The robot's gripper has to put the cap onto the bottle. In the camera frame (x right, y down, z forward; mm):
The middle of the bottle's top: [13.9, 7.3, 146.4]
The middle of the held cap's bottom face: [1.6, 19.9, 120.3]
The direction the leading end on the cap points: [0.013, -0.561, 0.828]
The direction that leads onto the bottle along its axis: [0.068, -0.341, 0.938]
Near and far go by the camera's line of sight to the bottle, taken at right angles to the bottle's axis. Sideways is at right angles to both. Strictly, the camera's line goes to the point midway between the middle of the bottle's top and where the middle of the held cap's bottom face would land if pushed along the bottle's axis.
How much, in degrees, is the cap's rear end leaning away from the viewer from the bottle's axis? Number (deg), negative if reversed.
14
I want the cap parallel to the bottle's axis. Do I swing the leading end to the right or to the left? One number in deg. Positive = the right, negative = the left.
3
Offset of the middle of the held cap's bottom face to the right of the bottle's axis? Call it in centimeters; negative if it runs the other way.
-1.03
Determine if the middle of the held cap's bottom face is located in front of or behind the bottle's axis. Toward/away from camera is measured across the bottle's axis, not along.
behind
